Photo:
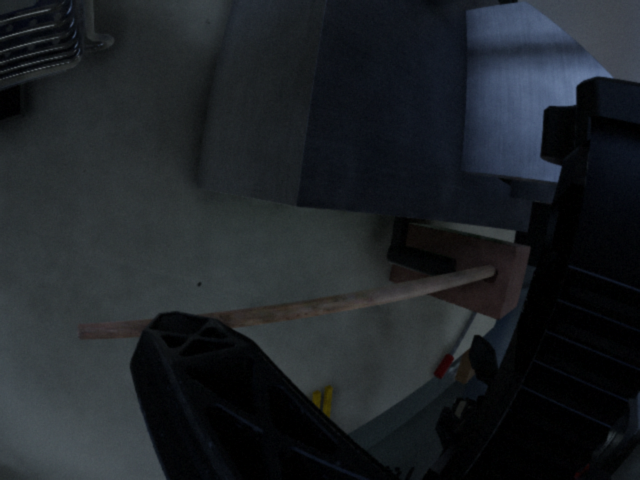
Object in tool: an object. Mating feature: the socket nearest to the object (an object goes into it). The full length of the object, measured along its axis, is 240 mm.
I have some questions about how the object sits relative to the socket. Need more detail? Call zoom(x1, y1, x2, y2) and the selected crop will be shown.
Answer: zoom(440, 210, 540, 310)
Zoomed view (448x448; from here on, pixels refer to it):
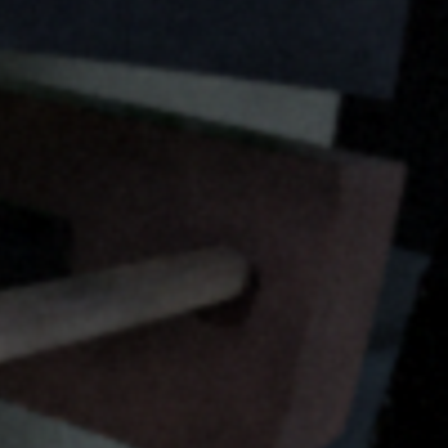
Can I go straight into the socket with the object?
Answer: Not yet. Swing the object's rear end 5 degrees towards the camera, pivoting on its leading end. Shift the object 3 mm down in the image and 3 mm away from the camera. Then slide it straight in.
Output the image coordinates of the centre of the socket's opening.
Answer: x=222, y=289
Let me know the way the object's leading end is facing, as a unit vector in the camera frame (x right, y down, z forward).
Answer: [0.82, -0.01, 0.57]
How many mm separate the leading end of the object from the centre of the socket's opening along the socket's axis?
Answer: Unclear from this far: roughly 0 to 20 mm. A closer look would help.
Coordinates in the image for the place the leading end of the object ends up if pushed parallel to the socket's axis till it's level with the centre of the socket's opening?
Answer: x=234, y=269
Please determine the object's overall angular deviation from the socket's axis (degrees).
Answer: 5
